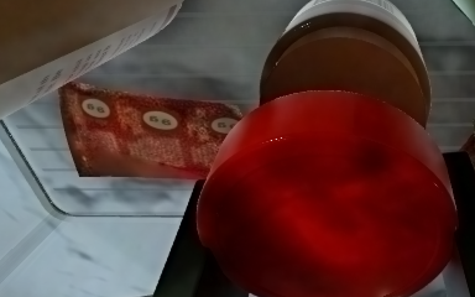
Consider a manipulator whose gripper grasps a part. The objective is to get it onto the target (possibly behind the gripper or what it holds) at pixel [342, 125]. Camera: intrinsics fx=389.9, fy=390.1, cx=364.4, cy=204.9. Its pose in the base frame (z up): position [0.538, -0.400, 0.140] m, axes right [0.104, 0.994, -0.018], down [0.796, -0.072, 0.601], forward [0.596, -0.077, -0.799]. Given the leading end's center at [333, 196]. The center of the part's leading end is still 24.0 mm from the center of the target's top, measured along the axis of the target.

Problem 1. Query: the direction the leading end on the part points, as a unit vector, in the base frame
[-0.10, -0.01, -1.00]
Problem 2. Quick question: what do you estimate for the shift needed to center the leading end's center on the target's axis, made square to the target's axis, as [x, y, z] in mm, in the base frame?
[-3.6, 0.8, 0.0]
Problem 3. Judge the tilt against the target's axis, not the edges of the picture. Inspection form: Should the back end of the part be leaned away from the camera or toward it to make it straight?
The back end should be leaned 5° toward the camera.
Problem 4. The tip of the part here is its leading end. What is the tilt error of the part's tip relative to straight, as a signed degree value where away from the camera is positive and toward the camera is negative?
-5°
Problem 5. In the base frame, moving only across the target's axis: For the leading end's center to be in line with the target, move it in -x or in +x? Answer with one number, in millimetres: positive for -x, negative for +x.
3.6
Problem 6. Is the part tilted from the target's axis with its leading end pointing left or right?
Left
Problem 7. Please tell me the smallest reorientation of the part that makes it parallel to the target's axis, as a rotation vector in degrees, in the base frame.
[1, -6, 0]
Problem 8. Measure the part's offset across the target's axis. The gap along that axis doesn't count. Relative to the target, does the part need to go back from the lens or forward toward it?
Forward toward the lens, 3.7 mm.
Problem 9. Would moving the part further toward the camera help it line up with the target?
Yes
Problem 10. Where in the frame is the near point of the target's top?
[355, 37]
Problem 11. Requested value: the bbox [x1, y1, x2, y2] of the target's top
[258, 37, 426, 192]
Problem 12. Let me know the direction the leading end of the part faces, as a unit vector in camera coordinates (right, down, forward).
[0.00, -0.68, 0.74]
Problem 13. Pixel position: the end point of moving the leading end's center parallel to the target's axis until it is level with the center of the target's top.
[341, 138]
